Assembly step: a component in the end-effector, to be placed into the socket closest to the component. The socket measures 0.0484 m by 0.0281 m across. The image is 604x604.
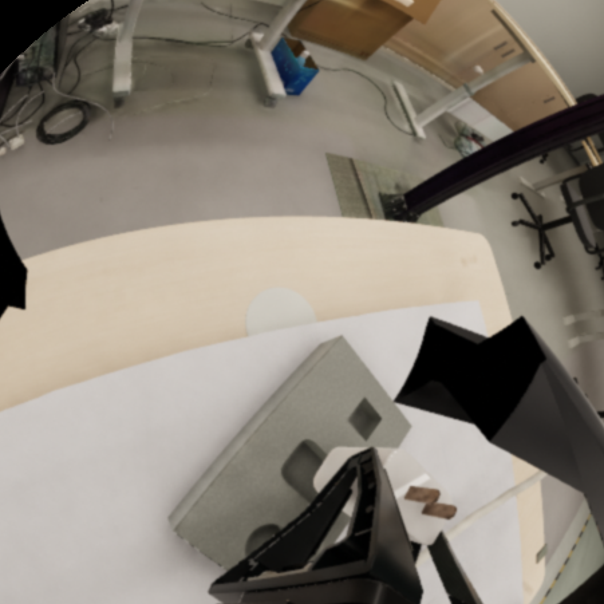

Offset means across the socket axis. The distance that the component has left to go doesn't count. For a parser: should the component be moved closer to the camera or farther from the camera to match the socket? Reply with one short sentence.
It should be moved closer to the camera.

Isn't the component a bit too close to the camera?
No

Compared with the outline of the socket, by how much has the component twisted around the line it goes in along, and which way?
Anticlockwise, 4.5°.

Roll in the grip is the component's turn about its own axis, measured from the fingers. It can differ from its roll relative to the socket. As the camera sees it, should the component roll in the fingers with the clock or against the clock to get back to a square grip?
with the clock

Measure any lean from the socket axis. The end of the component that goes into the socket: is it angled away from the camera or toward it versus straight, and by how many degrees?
Away from the camera, 2.5°
